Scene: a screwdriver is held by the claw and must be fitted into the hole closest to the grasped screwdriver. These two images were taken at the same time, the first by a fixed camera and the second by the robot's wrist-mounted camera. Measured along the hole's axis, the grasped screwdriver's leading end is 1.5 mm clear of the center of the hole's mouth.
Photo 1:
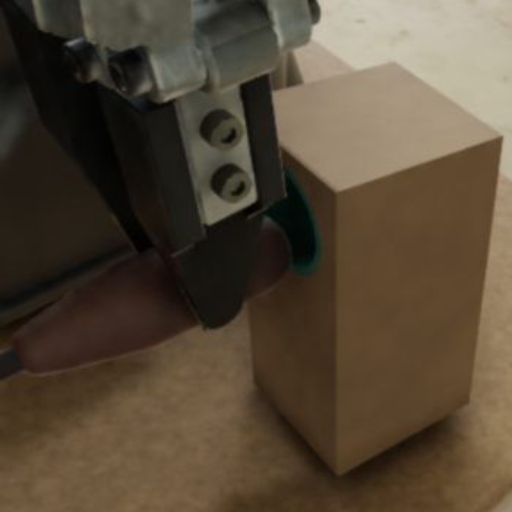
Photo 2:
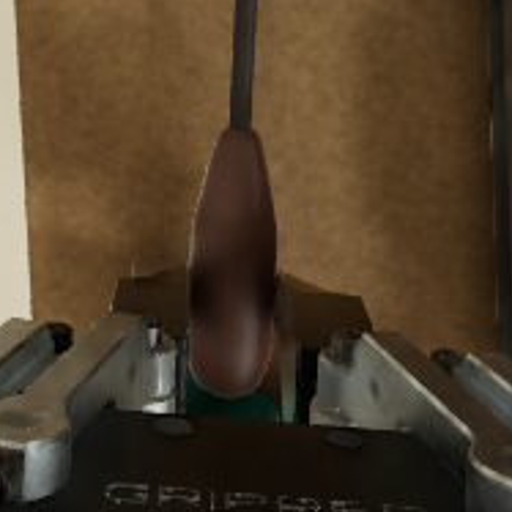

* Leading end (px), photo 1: [277, 241]
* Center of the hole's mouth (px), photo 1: [285, 217]
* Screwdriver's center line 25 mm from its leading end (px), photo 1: [164, 292]
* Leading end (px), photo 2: [226, 385]
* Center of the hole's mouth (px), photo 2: [222, 408]
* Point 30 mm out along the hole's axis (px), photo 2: [243, 259]
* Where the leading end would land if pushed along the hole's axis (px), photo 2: [225, 392]
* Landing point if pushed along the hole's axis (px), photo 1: [284, 239]
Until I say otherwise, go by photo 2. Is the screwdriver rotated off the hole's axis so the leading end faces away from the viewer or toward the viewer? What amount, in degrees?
1° toward
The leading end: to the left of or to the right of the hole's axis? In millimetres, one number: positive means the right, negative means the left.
0.1
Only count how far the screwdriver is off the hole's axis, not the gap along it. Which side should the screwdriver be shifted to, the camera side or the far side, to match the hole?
The camera side, 6.1 mm.
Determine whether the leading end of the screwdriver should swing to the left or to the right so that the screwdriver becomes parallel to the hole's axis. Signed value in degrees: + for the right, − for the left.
-5
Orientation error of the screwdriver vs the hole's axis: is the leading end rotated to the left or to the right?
Right
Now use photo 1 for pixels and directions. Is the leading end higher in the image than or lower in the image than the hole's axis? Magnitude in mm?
4.0 mm lower
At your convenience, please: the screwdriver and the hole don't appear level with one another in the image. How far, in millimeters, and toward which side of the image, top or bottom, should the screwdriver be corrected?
Toward the top, 4.0 mm
